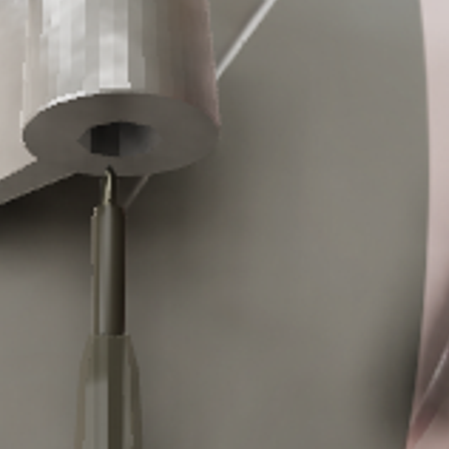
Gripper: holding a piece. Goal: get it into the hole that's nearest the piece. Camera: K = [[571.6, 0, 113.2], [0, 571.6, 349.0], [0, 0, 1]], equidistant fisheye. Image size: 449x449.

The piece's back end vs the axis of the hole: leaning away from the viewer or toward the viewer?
away
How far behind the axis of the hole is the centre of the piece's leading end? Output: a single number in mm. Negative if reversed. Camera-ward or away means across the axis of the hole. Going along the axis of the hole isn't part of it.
+8
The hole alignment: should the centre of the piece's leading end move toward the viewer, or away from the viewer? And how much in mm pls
toward, 8 mm
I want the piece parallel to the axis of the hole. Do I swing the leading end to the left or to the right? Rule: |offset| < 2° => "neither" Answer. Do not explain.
neither
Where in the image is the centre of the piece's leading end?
(109, 161)
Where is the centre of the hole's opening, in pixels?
(120, 140)
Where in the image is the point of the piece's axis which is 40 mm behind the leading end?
(108, 390)
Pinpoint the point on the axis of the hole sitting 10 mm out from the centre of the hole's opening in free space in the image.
(121, 198)
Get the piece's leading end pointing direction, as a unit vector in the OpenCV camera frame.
[0.00, -0.99, -0.15]
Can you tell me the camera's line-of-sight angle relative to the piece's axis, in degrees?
80°
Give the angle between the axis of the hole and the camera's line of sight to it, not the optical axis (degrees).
64°
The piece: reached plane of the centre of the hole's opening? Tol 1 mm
yes
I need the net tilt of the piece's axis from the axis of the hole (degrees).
13°
